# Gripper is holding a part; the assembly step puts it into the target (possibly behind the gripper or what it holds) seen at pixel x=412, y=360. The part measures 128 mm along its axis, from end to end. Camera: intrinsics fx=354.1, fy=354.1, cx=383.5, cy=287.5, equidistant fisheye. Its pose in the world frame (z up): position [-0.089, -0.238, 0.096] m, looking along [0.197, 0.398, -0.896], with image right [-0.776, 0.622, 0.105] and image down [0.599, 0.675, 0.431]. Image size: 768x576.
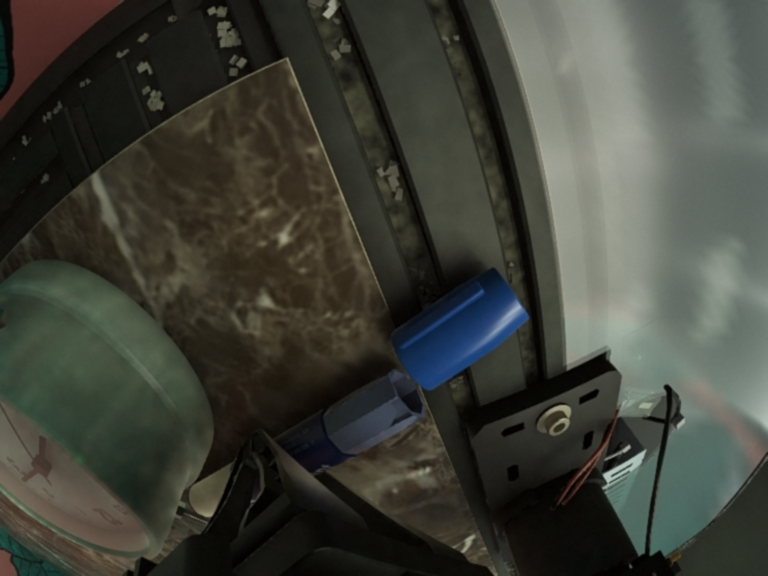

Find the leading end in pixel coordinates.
(407, 392)
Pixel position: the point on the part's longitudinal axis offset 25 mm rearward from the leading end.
(347, 427)
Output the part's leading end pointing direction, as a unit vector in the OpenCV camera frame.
[0.77, -0.58, -0.26]
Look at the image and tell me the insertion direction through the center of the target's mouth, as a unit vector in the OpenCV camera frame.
[0.78, -0.58, -0.23]
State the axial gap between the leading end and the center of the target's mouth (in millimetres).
7.2
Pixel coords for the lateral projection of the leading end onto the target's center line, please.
(392, 373)
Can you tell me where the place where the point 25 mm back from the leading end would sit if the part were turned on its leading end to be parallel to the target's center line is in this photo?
(346, 427)
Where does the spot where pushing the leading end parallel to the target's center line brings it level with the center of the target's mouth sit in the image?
(427, 380)
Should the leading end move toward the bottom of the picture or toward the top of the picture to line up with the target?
Up
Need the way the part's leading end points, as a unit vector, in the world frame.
[-1.00, -0.02, 0.06]
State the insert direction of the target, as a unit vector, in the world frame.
[-1.00, 0.00, 0.04]
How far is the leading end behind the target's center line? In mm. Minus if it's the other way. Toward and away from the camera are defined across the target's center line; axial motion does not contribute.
2.1
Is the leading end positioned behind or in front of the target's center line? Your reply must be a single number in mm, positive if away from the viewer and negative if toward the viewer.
2.1
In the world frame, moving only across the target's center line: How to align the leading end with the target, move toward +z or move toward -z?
-z
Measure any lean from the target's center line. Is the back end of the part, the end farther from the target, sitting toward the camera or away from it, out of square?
Away from it
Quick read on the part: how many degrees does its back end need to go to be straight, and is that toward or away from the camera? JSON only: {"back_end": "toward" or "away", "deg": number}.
{"back_end": "toward", "deg": 2}
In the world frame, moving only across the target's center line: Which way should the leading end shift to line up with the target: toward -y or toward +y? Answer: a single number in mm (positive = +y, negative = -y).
-7.0
